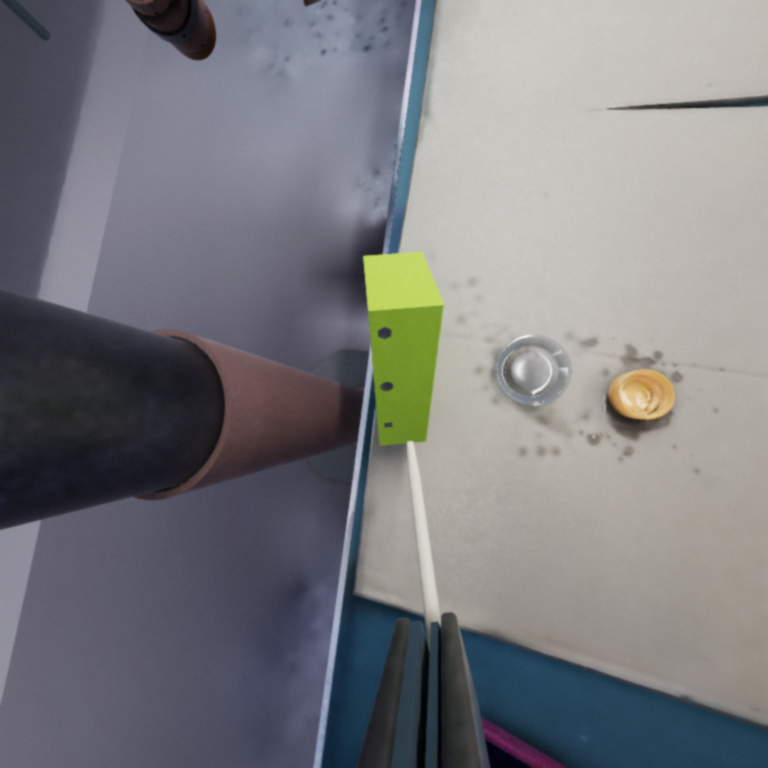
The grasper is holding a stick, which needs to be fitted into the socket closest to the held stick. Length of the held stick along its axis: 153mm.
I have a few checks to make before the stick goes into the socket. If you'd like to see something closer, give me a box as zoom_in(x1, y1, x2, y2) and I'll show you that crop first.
zoom_in(330, 370, 480, 520)
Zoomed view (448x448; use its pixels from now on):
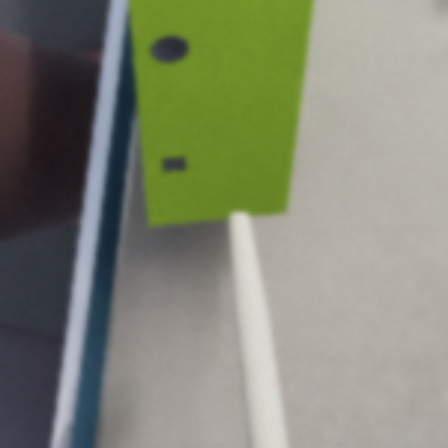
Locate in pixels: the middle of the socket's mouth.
[169, 49]
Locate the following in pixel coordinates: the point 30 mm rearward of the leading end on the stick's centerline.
[262, 405]
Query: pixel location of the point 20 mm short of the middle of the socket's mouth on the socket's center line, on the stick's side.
[182, 146]
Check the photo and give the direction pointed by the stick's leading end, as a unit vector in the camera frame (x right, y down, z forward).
[-0.04, -0.65, 0.76]
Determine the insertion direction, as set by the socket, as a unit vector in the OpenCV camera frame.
[-0.09, -0.73, 0.68]
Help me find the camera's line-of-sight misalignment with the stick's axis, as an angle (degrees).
52°
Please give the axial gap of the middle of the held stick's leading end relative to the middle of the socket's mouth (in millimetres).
28 mm
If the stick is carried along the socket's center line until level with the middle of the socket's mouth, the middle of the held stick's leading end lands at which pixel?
[214, 79]
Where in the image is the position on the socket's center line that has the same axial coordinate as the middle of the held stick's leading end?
[187, 189]
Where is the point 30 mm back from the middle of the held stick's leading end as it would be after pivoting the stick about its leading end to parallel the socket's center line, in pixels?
[272, 415]
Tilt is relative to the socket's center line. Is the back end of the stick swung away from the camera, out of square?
No
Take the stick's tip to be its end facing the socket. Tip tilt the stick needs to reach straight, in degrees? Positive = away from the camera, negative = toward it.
-7°
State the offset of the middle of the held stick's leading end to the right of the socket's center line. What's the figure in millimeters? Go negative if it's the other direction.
7
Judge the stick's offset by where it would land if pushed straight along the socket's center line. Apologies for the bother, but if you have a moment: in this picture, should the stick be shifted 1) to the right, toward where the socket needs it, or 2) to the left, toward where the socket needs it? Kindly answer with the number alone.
2
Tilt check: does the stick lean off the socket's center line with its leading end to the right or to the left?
right
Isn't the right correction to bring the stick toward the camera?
Yes
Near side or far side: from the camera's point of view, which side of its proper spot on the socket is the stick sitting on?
Far side
